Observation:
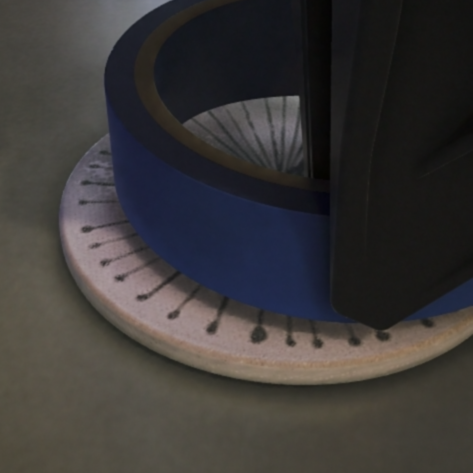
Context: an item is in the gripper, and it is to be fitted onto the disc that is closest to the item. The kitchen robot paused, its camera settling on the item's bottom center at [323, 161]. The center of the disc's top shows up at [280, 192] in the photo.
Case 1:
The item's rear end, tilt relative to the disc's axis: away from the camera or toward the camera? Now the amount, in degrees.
Toward, 0.8°

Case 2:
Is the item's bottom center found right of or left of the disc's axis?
Right

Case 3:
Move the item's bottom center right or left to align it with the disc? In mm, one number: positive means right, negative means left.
-9.0

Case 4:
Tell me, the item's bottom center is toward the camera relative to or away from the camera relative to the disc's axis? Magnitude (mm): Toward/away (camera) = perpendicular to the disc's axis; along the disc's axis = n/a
Away, 2.3 mm

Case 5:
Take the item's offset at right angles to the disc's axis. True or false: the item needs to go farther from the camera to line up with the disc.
False
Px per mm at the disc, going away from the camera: 2.6
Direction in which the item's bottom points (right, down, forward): [0.05, 0.76, 0.65]
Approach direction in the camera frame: [0.05, 0.77, 0.64]
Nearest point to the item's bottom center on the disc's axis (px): [283, 164]
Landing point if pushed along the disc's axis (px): [320, 190]
